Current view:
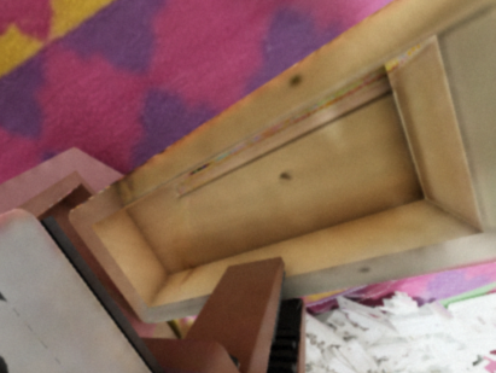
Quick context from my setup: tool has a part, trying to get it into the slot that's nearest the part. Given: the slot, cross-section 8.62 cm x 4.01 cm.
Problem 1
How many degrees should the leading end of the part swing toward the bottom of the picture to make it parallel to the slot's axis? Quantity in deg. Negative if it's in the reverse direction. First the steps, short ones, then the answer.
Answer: Leading end at [123, 256]
50 mm back along its center line: [185, 232]
If it were straight, that would be at [181, 235]
The difference has a component of 1.4 px toward the top of the picture
At about 1.85 px/mm, that's 1.4 / 1.85 = 0.8 mm
Its rear end leans asin(0.8 / 50) = 1° that way, so its leading end points toward the bottom of the picture
Answer: -1

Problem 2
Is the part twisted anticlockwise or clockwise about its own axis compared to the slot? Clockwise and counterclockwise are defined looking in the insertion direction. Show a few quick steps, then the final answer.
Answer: Across its leading end, its midline runs from [88, 206] to [155, 301]
Matched to the slot, that would run from [81, 211] to [158, 294]
So it's rolled about 10° clockwise
Answer: clockwise

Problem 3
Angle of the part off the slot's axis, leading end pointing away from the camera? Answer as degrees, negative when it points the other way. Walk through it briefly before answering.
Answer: If it were straight, the part would be seen about 38° from end-on
It's seen about 44° from end-on
Its rear end leans 44 - 38 = 6° further from the camera, so its leading end points nearer to the camera
Answer: -6

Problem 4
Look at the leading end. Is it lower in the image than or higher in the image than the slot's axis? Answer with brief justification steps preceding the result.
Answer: Leading end at [123, 256], slot at [108, 247]
Gap along the axis ≈ 12.1 mm
Pushed straight in, it lands at [113, 260]
Its miss has a component of 14.5 px toward the bottom of the picture
Scale that way ≈ 1.46 px/mm
Offset = 14.5 / 1.46 = 9.9 mm
Answer: lower

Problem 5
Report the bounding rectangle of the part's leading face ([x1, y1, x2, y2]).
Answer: [66, 196, 165, 322]
